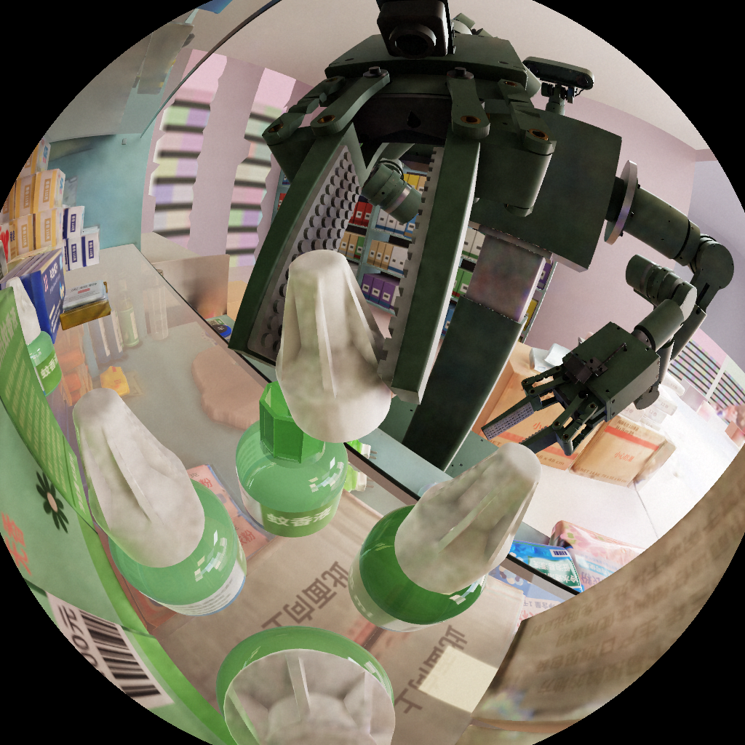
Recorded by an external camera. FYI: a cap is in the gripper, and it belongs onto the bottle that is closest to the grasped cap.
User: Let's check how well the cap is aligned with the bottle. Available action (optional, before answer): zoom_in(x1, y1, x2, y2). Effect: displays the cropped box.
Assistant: zoom_in(170, 240, 460, 530)
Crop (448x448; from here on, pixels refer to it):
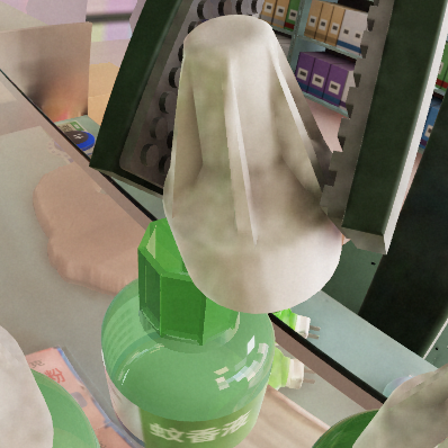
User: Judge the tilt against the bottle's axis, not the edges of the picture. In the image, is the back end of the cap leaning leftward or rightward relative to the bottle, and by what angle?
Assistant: Leftward, 15°
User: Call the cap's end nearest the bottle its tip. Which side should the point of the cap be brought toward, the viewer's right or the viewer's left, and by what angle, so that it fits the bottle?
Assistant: The viewer's left, 15°
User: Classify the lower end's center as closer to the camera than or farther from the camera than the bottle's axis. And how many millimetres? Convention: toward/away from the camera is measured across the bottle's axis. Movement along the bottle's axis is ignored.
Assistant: Closer, 4.9 mm
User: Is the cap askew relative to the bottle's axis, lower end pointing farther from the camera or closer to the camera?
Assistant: Farther
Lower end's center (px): x=262, y=242
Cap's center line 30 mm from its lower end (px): x=237, y=97
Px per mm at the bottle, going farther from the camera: 3.4
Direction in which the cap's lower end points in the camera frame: [0.01, 0.65, 0.76]
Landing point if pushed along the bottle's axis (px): x=256, y=271
